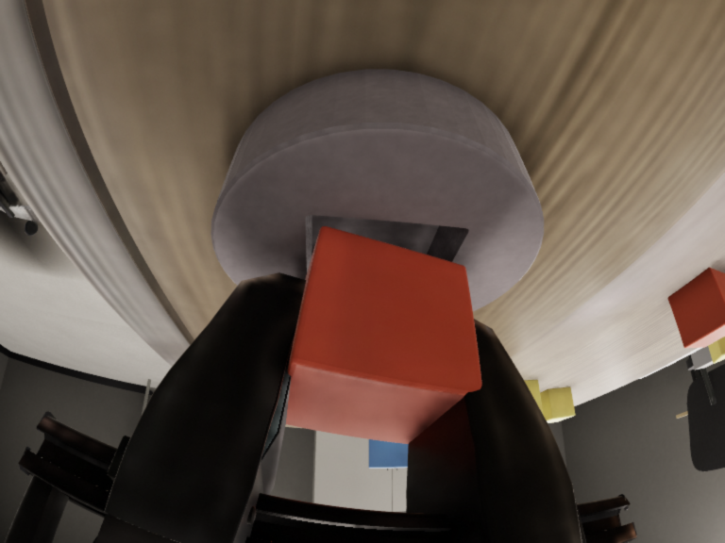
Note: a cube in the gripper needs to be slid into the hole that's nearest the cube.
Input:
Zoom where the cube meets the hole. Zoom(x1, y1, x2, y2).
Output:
zoom(180, 90, 560, 470)
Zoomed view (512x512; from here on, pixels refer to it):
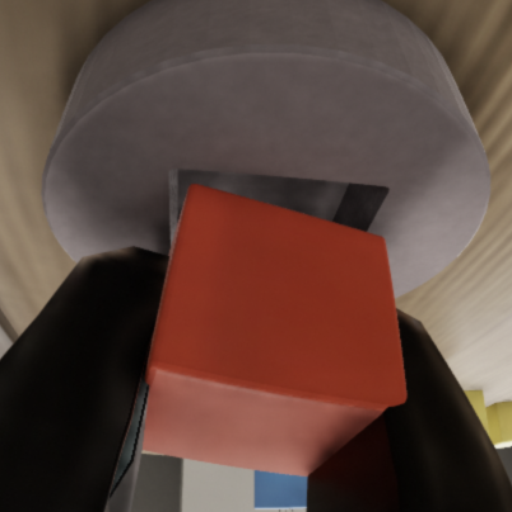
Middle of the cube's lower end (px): (260, 270)
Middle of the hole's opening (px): (267, 238)
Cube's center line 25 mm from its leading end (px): (250, 417)
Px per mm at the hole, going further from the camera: 3.4
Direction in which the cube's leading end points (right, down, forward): [0.07, -0.73, 0.68]
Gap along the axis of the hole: 5.2 mm
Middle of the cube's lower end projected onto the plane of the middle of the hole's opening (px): (260, 242)
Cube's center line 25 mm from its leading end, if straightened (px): (262, 427)
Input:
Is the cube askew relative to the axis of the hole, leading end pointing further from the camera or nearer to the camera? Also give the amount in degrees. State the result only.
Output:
Further, 10°
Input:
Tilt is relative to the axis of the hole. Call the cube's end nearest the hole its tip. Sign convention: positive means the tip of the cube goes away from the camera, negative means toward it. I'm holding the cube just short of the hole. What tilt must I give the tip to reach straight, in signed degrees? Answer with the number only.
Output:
-10
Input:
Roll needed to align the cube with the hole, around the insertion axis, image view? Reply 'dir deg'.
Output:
ccw 10
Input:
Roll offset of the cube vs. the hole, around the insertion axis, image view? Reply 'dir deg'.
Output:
cw 10
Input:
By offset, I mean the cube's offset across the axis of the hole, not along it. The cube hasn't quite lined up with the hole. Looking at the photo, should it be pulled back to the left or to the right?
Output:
It should be pulled back to the right.
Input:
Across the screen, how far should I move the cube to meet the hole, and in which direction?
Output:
1.1 mm to the right
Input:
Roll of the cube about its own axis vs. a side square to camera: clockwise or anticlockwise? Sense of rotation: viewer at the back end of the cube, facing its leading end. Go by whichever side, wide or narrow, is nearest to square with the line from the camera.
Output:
Clockwise
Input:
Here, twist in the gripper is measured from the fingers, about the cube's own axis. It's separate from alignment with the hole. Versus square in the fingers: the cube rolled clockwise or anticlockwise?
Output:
Clockwise
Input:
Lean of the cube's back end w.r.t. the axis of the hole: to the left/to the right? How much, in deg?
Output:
Left, 3°
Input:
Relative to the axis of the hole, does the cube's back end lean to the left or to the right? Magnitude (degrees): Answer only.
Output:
Left, 3°
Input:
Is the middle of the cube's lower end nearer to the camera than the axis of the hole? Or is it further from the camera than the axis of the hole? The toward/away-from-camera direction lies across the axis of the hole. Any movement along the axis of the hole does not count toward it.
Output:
Further
